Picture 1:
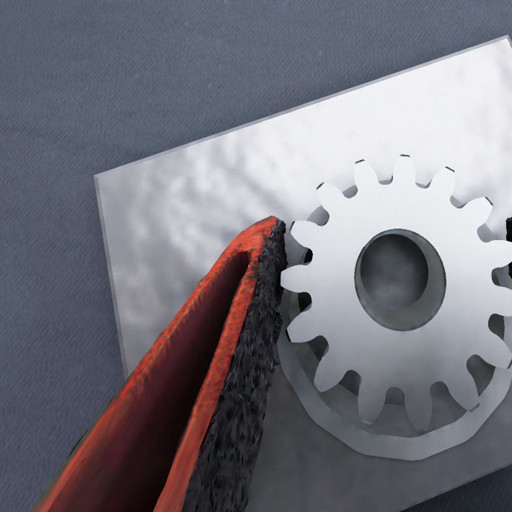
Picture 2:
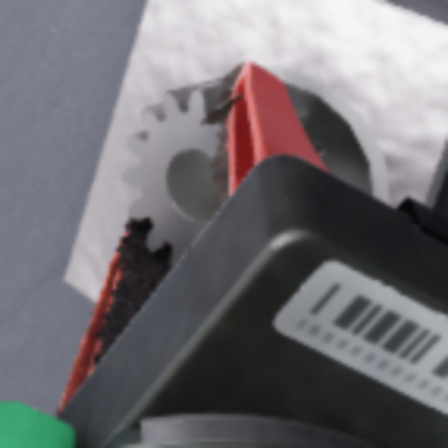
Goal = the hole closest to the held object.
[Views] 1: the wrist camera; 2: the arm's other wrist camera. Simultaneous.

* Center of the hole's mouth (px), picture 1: (396, 307)
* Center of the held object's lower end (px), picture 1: (394, 270)
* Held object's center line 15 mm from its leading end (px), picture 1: (397, 274)
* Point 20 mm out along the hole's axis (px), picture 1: (405, 333)
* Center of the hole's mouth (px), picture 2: (278, 177)
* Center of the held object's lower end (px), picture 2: (249, 158)
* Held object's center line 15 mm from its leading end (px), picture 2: (218, 173)
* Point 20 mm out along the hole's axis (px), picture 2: (246, 204)
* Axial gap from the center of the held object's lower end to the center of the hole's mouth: 3 mm
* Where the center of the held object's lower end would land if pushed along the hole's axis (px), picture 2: (254, 155)
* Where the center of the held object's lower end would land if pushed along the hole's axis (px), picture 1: (393, 268)
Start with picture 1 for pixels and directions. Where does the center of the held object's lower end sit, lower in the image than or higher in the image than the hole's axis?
Higher
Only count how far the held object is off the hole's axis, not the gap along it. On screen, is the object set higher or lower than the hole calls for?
higher
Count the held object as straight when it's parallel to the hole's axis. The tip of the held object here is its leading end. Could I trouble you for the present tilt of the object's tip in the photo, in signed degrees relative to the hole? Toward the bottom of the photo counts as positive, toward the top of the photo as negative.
+5.5°
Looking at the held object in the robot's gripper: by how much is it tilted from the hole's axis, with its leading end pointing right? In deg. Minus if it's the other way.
1.9
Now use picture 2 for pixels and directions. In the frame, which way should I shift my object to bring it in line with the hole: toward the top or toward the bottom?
bottom
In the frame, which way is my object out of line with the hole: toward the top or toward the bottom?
top
